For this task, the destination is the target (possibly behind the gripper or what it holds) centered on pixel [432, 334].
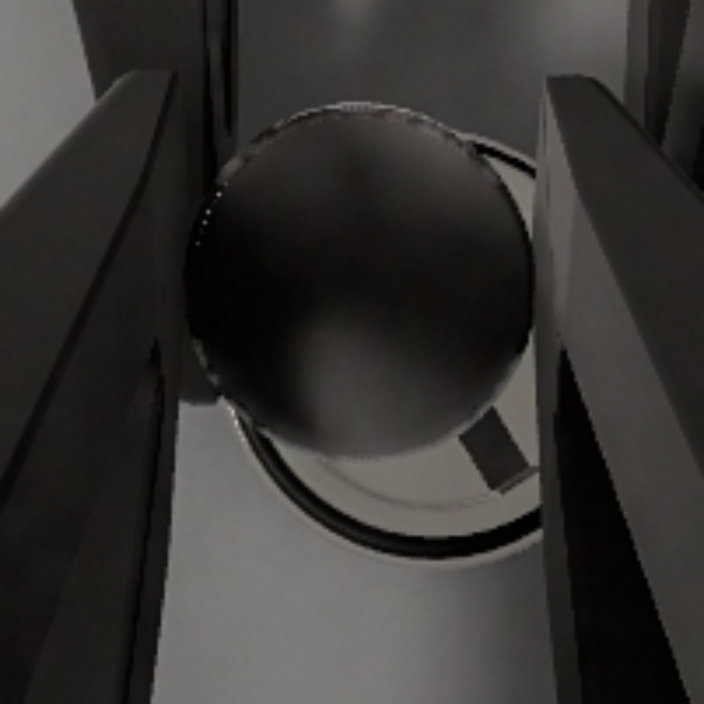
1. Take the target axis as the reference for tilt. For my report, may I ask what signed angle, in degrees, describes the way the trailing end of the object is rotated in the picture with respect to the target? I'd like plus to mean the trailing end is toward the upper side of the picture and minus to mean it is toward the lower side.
-16°
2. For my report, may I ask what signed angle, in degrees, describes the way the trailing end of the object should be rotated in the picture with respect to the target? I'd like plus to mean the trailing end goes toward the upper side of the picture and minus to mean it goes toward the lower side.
+16°
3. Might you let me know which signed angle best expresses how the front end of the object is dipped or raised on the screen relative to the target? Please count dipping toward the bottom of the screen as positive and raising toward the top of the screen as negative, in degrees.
-16°
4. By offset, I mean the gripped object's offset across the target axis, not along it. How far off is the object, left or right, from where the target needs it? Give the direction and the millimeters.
5 mm left
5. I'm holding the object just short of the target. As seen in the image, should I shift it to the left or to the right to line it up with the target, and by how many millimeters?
To the right, 5 mm
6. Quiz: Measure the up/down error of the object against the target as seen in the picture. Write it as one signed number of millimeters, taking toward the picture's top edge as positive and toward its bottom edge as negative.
+2 mm
